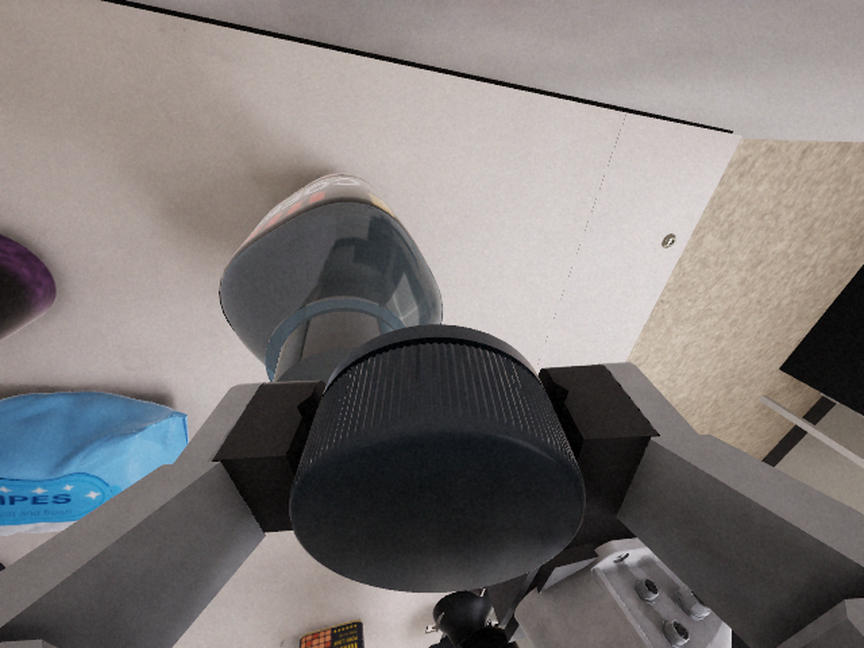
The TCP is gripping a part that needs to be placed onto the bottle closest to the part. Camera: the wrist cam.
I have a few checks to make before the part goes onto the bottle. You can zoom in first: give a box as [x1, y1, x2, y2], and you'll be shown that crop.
[190, 140, 650, 600]
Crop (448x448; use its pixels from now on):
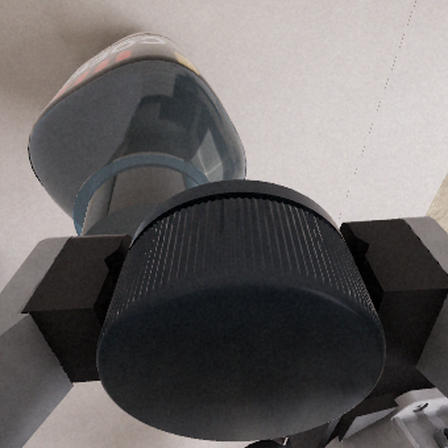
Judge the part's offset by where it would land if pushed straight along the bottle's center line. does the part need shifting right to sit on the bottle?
no
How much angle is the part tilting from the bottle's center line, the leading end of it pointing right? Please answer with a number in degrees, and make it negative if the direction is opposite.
12
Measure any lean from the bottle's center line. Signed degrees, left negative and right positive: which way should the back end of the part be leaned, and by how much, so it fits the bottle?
+12°
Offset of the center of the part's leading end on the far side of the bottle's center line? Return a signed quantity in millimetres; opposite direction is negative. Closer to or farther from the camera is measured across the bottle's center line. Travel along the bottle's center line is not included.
-9.8
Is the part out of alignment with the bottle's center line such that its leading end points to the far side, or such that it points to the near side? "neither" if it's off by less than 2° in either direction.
neither
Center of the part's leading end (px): [237, 271]
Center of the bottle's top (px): [152, 260]
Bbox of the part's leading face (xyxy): [128, 179, 344, 336]
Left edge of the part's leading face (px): [131, 277]
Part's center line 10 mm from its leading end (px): [240, 320]
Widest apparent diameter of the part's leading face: 216 px
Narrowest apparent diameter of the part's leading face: 157 px
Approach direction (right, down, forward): [-0.24, -0.50, 0.83]
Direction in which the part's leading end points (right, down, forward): [-0.03, -0.51, 0.86]
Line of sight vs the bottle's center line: 44°
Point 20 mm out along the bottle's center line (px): [155, 338]
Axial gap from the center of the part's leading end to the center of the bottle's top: 17.5 mm
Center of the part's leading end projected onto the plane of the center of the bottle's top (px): [218, 214]
